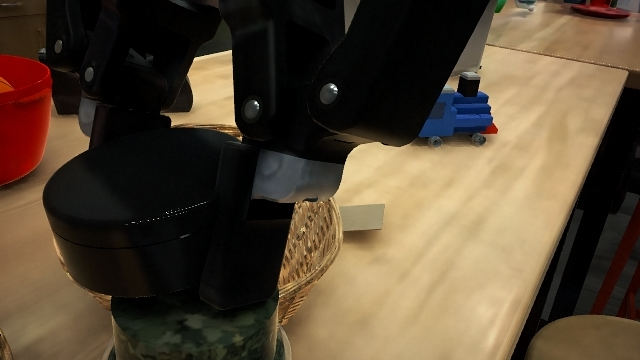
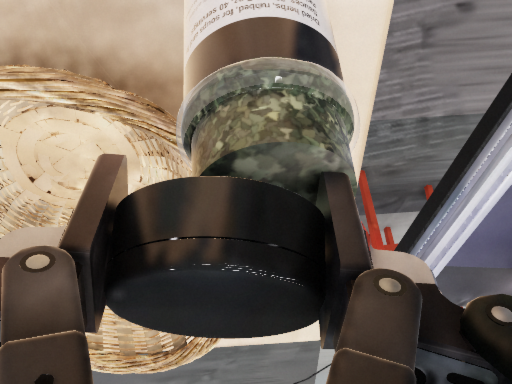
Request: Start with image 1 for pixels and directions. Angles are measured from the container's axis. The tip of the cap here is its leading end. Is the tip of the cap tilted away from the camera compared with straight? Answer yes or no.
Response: yes
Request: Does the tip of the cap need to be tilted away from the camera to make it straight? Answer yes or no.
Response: no
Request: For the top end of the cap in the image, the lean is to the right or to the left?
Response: left
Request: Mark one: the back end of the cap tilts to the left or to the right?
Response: left
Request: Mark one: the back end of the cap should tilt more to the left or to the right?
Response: right
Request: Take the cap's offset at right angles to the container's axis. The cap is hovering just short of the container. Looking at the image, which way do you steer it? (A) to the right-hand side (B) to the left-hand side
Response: A
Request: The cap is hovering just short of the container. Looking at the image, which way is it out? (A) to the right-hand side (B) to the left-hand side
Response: B
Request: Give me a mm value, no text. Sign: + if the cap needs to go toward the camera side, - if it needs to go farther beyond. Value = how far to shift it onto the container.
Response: 12.1
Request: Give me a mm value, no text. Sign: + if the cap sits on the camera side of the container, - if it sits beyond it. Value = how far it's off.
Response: -12.1
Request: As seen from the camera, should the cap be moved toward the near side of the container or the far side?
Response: near
